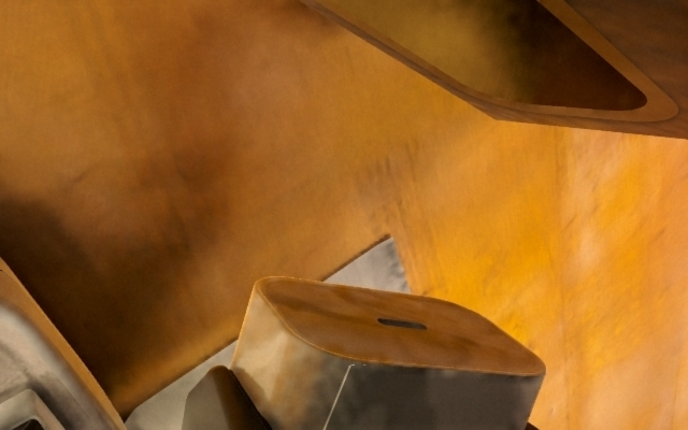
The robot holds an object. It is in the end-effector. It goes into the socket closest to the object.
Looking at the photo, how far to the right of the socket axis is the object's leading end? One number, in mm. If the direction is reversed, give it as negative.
0

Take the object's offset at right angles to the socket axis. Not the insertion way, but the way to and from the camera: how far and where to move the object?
8 mm closer to the camera

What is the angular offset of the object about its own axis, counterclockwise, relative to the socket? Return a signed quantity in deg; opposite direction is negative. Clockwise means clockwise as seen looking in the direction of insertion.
14.4

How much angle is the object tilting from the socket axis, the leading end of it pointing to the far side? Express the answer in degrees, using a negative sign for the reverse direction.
-13.7

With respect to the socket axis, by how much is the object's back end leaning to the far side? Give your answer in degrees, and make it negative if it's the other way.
13.7

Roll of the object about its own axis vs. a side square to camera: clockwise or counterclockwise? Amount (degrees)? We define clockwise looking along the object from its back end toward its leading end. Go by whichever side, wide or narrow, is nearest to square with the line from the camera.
36.0° clockwise

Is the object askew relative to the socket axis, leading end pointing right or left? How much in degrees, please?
1.3° right

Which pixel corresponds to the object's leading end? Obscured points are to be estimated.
(402, 323)

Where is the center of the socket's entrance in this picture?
(488, 48)

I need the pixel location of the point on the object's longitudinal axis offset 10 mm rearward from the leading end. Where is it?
(381, 385)

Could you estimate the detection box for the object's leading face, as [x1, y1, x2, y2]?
[254, 276, 546, 375]

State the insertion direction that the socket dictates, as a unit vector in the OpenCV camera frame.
[0.30, -0.95, 0.04]

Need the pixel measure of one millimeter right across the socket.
7.5

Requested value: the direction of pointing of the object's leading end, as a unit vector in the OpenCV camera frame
[0.29, -0.94, -0.20]

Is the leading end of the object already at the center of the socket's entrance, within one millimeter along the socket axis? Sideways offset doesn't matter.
No

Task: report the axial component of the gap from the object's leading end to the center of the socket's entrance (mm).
39

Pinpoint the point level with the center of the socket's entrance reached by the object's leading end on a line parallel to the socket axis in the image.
(482, 64)
